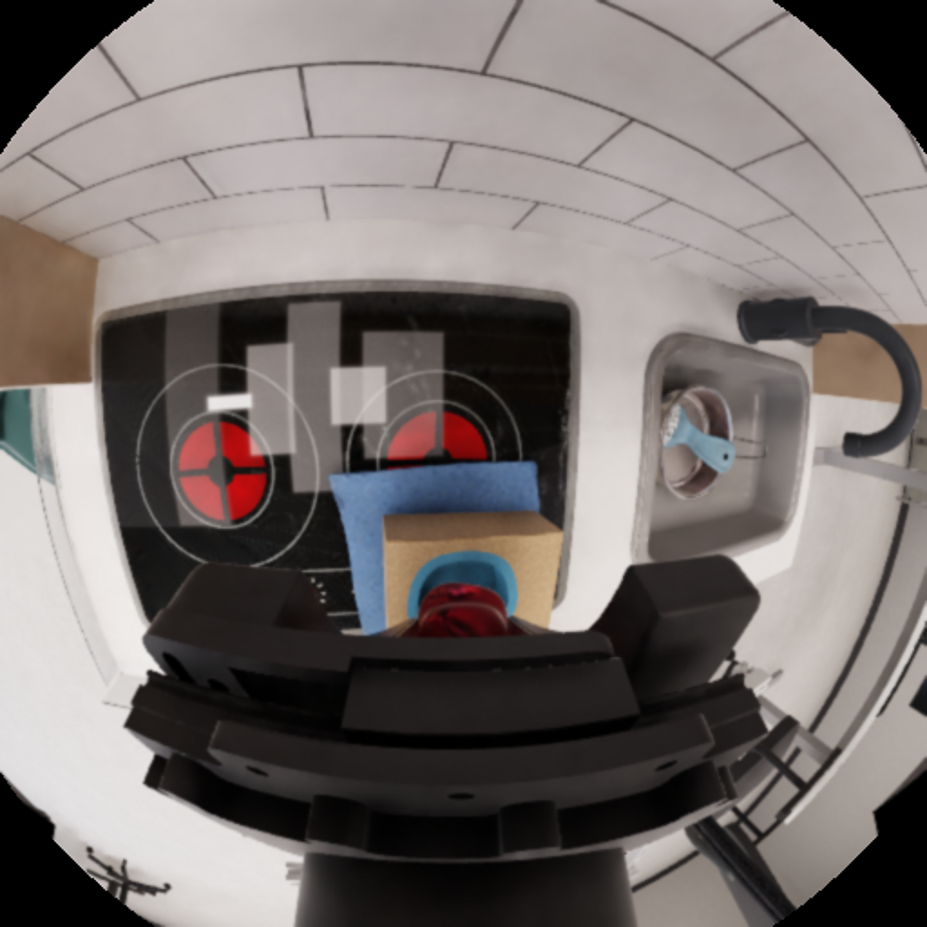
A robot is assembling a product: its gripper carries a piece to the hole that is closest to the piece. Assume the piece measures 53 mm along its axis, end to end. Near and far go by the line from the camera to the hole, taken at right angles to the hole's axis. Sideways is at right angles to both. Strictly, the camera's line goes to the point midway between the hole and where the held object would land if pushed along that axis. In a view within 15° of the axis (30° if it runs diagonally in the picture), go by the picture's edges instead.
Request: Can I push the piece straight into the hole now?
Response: Not yet. Swing the piece's back end 15° right, pivoting on its leading end. Move the piece 3.3 mm right and 2.1 mm to the near side. Then push it straight in.
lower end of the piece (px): (461, 614)
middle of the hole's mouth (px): (463, 601)
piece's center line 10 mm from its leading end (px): (461, 628)
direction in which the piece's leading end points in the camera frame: [-0.01, -0.29, 0.96]
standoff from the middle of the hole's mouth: 5.6 mm
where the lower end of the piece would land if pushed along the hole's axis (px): (458, 607)
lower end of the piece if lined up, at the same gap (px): (466, 607)
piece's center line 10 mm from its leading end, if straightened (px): (467, 626)
